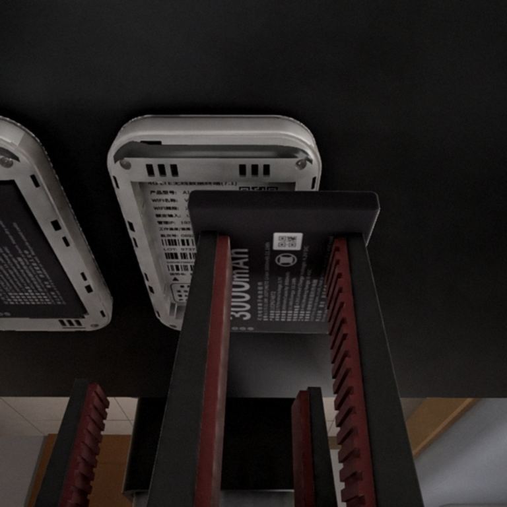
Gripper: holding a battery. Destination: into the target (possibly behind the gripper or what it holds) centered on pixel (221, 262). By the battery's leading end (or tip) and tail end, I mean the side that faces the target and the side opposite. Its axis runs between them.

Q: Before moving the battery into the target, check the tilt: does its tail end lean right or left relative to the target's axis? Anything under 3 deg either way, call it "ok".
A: ok
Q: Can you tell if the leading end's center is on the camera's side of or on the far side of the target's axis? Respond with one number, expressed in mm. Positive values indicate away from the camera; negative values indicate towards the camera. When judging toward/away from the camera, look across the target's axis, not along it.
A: -10.1
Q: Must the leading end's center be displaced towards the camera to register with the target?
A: No
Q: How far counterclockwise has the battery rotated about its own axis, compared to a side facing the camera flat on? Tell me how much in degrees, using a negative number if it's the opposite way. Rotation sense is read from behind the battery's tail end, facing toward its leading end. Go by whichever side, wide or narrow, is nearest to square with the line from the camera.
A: -2.4
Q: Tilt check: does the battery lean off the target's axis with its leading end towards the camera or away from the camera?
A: Towards
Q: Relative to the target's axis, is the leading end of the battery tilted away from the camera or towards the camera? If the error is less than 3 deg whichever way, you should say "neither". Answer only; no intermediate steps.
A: Towards
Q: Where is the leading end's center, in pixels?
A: [277, 267]
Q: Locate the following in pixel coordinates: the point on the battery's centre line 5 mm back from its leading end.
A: [277, 280]
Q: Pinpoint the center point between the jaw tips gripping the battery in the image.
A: [280, 263]
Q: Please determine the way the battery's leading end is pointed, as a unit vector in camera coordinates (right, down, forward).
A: [0.02, -0.83, 0.56]
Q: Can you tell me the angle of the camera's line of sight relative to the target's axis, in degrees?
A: 52.1 deg
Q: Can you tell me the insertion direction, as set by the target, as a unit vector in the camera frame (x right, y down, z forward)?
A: [0.00, -0.77, 0.63]
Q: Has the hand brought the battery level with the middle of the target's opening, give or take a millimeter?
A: No
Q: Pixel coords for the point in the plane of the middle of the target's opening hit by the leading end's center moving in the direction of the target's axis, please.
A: [276, 245]
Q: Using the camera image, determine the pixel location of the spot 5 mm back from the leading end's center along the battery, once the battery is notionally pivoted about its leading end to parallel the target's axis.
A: [278, 279]
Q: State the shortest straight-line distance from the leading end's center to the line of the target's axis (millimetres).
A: 21.8 mm
